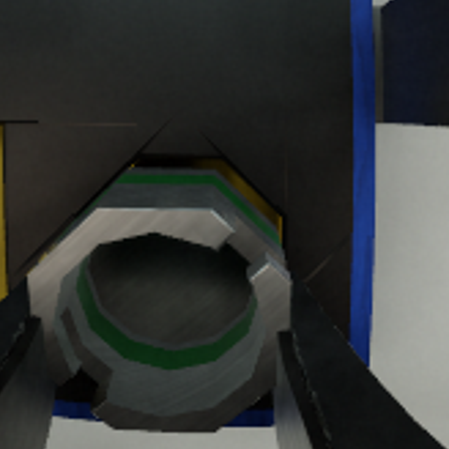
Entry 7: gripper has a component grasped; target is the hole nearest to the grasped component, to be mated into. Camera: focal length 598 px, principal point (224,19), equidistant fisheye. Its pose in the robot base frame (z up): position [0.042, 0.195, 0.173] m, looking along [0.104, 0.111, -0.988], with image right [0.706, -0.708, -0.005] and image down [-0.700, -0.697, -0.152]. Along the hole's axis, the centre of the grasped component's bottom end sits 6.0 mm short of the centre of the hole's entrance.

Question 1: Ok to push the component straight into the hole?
Not yet. Swing the component's tail end 2° to the left and 6° toward the viewer, pivoting on its leading end. Then push it straight in.

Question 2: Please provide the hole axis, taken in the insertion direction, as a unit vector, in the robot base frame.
[0.00, 0.00, -1.00]

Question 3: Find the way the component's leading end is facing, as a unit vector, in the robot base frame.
[0.08, 0.08, -0.99]

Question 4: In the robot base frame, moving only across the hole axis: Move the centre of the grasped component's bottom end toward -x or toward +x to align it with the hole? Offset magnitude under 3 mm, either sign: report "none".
none

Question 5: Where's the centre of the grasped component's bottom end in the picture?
(173,265)

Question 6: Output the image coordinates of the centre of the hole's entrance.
(178,259)

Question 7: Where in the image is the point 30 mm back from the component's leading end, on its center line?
(157,331)

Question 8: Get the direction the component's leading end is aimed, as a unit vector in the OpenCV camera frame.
[0.00, 0.04, 1.00]

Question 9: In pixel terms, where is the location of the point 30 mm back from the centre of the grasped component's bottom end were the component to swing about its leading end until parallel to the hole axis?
(156,313)

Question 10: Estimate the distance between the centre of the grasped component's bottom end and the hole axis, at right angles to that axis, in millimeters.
0.7 mm
